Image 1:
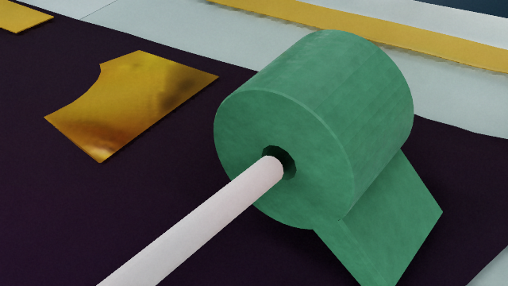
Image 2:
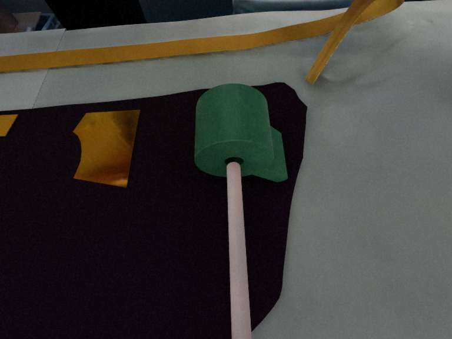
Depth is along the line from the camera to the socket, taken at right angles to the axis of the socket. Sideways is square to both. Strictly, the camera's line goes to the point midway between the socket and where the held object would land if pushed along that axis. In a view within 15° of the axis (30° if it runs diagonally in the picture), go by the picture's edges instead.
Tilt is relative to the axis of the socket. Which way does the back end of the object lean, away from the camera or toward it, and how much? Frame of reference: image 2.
Toward the camera, 7.2 degrees.
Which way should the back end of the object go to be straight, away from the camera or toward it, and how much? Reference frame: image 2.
Away from the camera, 7.2 degrees.
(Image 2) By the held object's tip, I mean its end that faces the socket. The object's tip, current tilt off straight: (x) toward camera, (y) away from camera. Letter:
y
